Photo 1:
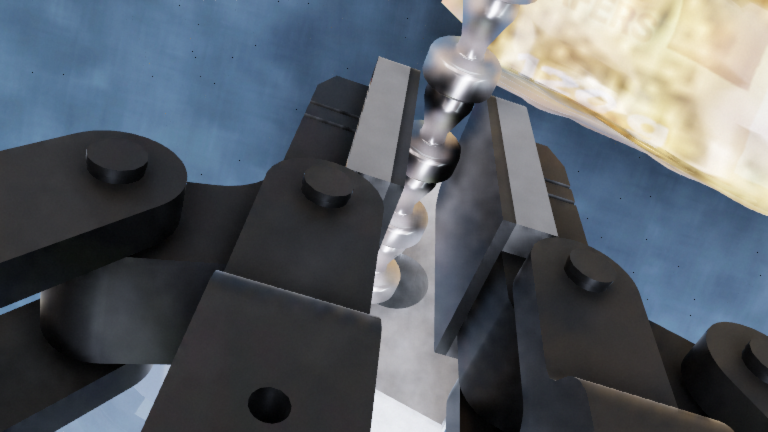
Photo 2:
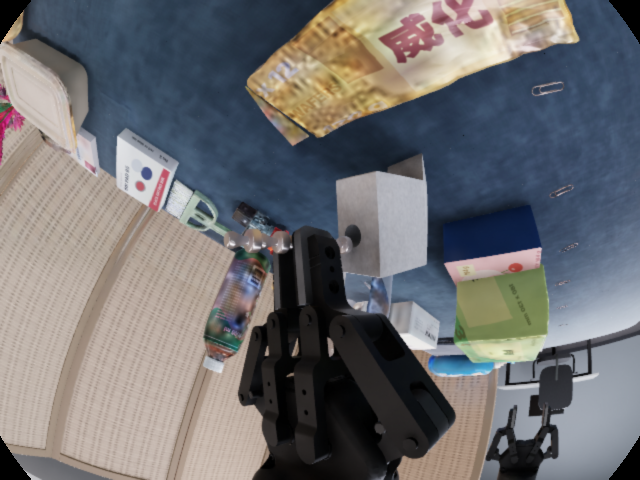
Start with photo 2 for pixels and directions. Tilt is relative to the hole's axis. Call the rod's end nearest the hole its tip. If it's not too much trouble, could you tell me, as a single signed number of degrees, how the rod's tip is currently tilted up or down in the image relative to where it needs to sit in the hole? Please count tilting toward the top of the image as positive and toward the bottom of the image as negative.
-6°
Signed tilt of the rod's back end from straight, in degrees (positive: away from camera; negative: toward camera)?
-7°
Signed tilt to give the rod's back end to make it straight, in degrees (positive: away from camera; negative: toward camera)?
+7°
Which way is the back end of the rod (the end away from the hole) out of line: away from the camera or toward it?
Toward it
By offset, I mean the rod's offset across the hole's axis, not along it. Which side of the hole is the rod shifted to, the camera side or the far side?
The far side, 3.8 mm.
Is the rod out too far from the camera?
Yes
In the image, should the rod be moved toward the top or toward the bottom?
Top
